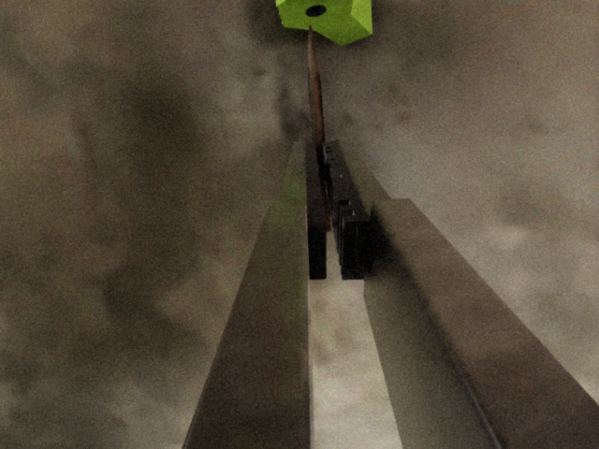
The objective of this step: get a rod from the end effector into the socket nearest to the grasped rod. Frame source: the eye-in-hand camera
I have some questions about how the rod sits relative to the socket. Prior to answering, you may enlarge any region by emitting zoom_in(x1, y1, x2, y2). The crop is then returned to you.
zoom_in(250, 0, 430, 180)
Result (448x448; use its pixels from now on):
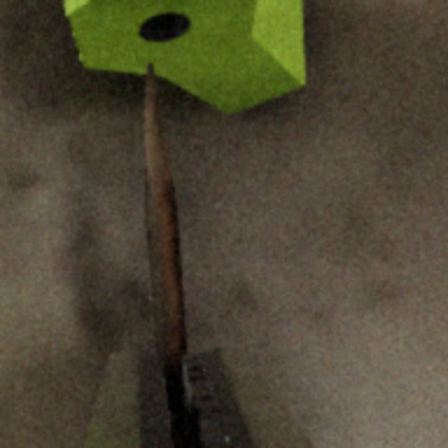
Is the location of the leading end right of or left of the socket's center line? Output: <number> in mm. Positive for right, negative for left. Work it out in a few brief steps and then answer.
Leading end at (149, 64), socket at (164, 27)
Gap along the axis ≈ 4.7 mm
Pushed straight in, it lands at (146, 22)
Its miss has a component of 17.8 px left
Scale that way ≈ 8.18 px/mm
Offset = 17.8 / 8.18 = 2.2 mm
Final answer: -2.2
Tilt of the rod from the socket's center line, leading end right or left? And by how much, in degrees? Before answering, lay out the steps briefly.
Leading end at (149, 64)
30 mm back along its center line: (168, 318)
If it were straight, that would be at (170, 318)
The difference has a component of 2.1 px left
At about 7.59 px/mm, that's 2.1 / 7.59 = 0.3 mm
Its tail end leans asin(0.3 / 30) = 1° that way, so its leading end points right
Final answer: Right, 1 degree
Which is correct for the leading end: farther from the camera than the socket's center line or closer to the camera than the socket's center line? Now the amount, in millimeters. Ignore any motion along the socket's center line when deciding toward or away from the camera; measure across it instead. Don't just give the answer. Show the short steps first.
Leading end at (149, 64), socket at (164, 27)
Gap along the axis ≈ 4.7 mm
Pushed straight in, it lands at (146, 22)
Its miss has a component of 8.8 px closer to the camera
Scale that way ≈ 4.46 px/mm
Offset = 8.8 / 4.46 = 2.0 mm
Final answer: Closer, 2.0 mm
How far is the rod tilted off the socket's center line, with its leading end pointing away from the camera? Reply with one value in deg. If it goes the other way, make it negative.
+1
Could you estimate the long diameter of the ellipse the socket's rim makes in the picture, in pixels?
46 px
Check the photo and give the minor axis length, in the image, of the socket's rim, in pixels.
24 px
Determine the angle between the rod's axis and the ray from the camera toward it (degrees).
66 degrees
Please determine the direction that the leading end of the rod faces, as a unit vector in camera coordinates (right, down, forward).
[-0.09, -0.98, -0.20]
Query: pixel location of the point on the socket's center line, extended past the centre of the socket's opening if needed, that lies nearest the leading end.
(167, 69)
